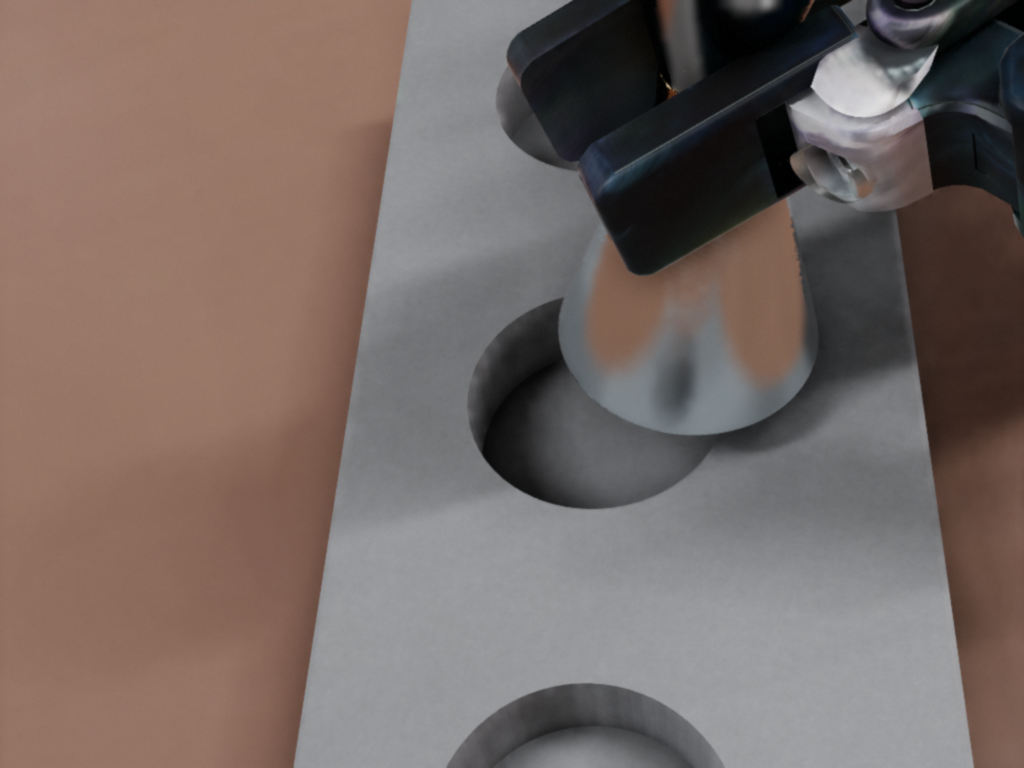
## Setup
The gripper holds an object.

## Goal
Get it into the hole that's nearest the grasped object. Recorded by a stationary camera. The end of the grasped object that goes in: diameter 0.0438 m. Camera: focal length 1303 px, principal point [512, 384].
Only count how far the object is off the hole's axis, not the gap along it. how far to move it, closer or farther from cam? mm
closer, 4.8 mm
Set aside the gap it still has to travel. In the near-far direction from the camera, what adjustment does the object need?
Move it nearer the camera.
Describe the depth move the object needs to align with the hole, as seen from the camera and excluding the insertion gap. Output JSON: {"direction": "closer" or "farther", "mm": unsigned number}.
{"direction": "closer", "mm": 4.8}
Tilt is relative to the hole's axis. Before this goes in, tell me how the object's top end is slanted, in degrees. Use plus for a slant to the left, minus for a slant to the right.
-5°
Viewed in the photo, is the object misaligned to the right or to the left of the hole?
Right
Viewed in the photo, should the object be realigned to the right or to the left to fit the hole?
Left
